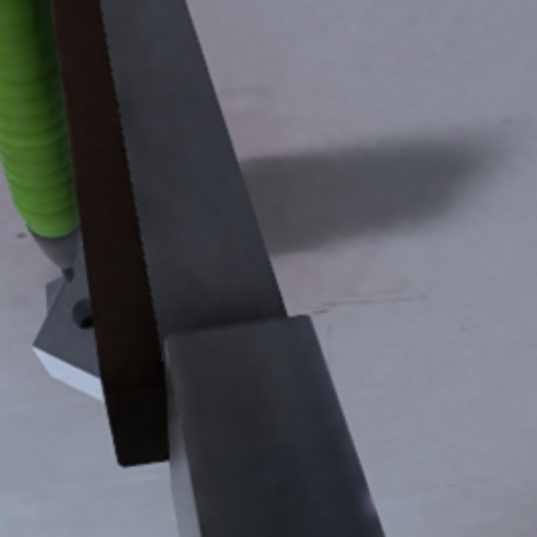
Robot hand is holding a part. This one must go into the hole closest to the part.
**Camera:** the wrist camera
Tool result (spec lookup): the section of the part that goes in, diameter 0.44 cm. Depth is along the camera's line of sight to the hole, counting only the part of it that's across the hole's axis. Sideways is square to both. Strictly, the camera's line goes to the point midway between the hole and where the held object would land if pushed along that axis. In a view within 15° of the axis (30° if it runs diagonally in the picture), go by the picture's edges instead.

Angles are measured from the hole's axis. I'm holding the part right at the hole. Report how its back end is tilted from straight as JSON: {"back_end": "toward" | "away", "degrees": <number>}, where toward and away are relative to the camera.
{"back_end": "away", "degrees": 4}
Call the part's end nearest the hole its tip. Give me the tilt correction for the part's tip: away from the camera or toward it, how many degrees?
Away from the camera, 4°
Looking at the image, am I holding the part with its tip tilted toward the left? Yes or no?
Yes
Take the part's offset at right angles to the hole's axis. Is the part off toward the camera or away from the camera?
toward the camera
